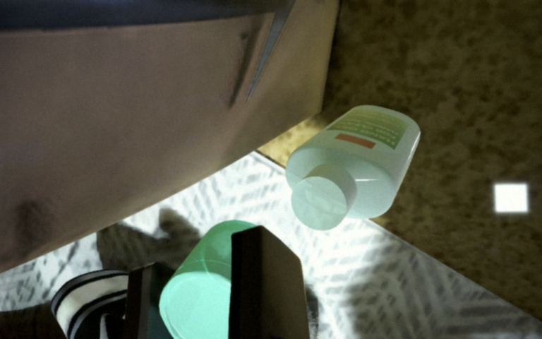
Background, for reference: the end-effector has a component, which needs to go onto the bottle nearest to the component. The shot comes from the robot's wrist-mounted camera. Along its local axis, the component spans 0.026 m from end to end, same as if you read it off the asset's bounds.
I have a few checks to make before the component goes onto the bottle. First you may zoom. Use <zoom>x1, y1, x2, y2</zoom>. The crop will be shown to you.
<zoom>150, 59, 430, 339</zoom>
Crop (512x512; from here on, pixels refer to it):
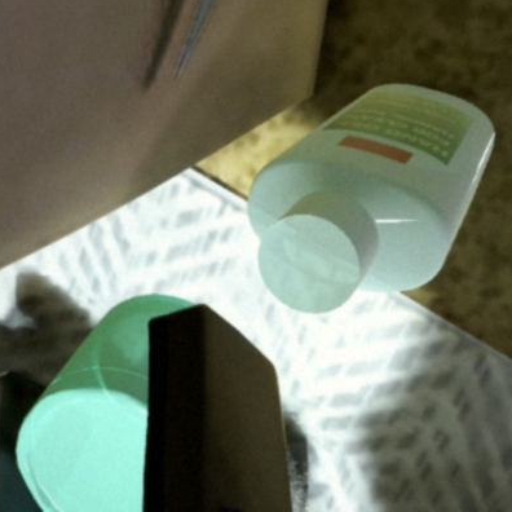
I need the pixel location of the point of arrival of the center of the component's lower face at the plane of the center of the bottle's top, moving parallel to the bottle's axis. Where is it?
x=239, y=287
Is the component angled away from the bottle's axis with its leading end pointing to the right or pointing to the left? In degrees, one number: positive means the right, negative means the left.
-10
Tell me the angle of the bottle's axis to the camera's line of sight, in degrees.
28
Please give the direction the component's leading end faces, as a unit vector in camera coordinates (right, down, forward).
[0.22, -0.33, 0.92]
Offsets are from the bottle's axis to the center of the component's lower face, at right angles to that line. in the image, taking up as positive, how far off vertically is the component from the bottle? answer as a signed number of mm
-6.1 mm
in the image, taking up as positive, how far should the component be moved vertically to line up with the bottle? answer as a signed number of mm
+6.1 mm
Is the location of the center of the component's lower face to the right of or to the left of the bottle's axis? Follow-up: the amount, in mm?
12.0 mm left
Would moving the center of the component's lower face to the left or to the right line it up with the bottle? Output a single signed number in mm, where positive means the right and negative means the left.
12.0
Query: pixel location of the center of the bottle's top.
x=307, y=265
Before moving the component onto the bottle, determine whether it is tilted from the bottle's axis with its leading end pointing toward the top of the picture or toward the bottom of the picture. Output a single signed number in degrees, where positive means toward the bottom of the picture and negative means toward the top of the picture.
-1
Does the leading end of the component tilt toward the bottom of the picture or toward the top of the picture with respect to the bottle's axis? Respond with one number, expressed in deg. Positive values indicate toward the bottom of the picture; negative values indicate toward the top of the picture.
-1
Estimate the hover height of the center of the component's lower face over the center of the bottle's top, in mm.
29.0
